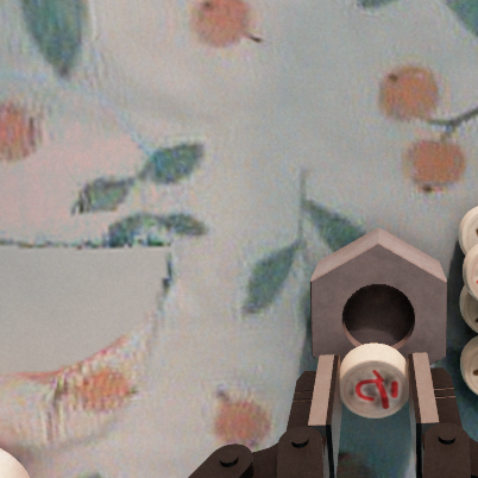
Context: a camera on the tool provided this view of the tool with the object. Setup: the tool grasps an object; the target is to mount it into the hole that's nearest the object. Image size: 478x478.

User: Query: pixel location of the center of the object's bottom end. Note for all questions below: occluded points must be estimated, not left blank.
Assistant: (374, 371)
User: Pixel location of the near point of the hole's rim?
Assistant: (379, 283)
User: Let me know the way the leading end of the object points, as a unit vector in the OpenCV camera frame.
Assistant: [0.01, -0.34, 0.94]
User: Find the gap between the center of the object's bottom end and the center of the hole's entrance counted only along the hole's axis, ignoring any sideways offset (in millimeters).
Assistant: 5.1
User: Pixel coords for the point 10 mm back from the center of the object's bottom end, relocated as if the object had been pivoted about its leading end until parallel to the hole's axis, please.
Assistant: (374, 384)
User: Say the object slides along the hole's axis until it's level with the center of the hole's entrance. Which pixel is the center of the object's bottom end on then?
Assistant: (374, 365)
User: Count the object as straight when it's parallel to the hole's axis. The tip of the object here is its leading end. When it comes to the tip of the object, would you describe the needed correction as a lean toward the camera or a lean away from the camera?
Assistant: Away
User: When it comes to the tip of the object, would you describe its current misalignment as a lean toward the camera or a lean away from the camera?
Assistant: Toward
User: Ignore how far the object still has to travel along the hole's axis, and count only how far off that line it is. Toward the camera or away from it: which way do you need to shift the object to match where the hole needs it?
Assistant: Toward
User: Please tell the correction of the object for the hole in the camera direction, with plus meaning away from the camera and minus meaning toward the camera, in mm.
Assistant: -17.5 mm
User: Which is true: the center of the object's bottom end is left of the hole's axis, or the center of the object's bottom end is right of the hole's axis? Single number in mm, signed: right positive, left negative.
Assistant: -1.1
